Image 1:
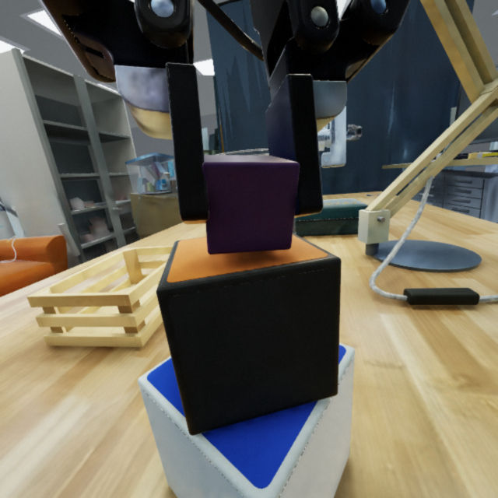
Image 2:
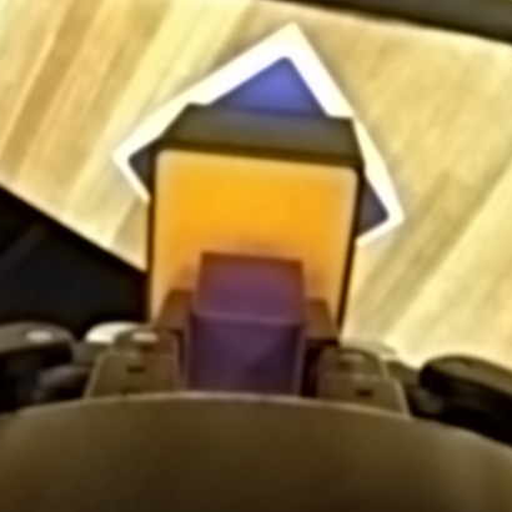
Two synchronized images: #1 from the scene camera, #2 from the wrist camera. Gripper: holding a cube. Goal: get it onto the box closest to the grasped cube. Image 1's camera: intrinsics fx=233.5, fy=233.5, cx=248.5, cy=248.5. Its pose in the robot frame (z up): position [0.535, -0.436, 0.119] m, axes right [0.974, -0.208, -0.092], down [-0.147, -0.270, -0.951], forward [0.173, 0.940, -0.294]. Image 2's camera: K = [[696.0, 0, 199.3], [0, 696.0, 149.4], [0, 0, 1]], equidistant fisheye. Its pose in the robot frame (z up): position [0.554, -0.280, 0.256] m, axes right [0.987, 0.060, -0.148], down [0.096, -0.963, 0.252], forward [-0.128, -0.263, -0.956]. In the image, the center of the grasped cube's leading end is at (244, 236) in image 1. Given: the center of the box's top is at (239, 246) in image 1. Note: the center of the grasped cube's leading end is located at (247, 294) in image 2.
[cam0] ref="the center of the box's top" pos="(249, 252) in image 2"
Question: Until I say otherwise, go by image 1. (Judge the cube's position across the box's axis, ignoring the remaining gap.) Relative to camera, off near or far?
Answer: Near

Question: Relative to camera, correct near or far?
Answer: Far

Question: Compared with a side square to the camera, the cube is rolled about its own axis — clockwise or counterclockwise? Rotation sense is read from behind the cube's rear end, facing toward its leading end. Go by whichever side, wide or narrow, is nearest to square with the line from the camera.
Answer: counterclockwise

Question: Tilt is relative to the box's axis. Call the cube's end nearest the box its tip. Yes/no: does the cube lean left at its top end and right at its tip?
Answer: no

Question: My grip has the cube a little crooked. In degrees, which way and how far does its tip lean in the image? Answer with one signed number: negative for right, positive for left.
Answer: 6°

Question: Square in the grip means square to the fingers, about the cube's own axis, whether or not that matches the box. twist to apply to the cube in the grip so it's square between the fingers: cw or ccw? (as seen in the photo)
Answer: ccw

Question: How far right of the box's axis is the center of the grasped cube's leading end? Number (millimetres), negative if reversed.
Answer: 2

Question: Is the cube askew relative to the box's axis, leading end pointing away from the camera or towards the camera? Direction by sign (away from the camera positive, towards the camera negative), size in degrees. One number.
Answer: 9

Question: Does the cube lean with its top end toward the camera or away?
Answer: toward

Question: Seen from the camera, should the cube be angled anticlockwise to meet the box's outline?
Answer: Yes

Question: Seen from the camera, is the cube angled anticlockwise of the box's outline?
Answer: No
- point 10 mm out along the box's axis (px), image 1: (236, 221)
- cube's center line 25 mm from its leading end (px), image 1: (244, 158)
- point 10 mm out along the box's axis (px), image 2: (245, 268)
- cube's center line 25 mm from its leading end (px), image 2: (244, 361)
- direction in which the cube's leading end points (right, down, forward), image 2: [0.08, -0.42, 0.91]
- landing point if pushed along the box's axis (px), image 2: (249, 284)
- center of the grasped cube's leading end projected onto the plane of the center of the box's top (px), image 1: (245, 253)
